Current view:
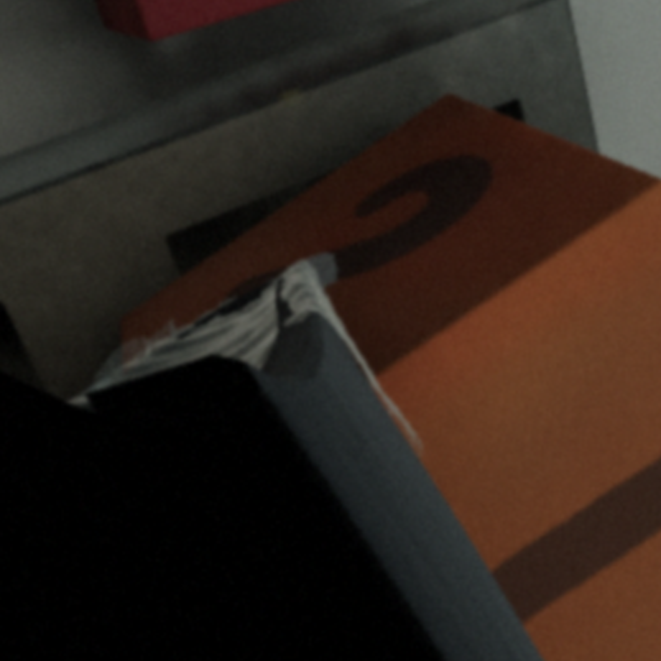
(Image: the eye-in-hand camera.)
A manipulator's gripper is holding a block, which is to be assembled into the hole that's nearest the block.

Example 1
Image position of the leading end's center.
(385, 353)

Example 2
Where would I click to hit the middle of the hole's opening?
(401, 336)

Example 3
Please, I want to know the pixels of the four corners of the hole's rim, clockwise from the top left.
(164, 236), (519, 97), (592, 418), (292, 557)

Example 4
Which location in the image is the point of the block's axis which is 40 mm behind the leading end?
(496, 515)

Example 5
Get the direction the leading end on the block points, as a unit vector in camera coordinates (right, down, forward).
[-0.22, -0.35, 0.91]

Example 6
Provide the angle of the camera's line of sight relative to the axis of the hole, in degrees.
29 deg

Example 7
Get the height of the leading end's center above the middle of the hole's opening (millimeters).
6.3 mm

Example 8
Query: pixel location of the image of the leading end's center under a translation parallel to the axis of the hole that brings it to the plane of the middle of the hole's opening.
(370, 338)

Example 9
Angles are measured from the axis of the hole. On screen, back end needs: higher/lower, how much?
Higher, 3°

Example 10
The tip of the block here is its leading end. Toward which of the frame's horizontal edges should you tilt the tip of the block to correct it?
Toward the bottom edge

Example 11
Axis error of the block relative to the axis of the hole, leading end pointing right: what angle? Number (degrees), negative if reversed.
5

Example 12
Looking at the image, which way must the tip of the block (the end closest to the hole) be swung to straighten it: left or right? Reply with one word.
left

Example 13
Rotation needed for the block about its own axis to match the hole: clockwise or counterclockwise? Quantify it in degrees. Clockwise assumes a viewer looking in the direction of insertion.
Clockwise, 15 deg

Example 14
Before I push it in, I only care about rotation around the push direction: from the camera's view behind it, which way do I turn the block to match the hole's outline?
Clockwise
